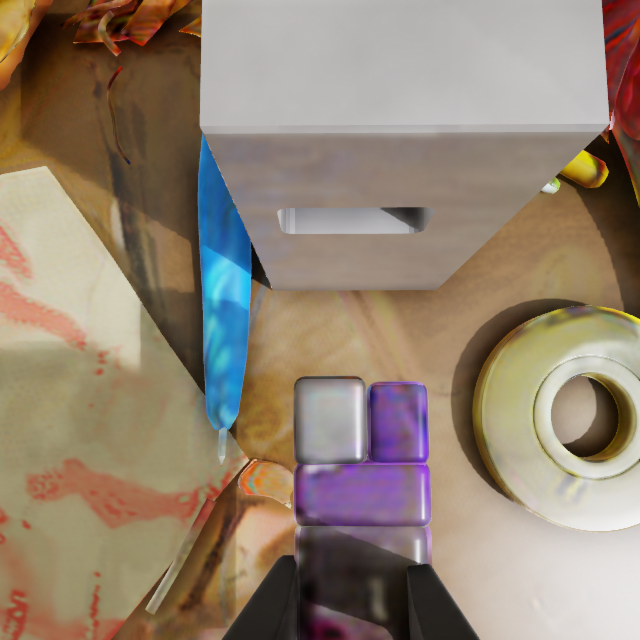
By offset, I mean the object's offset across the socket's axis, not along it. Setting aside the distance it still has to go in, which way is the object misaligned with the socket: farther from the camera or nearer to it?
Farther
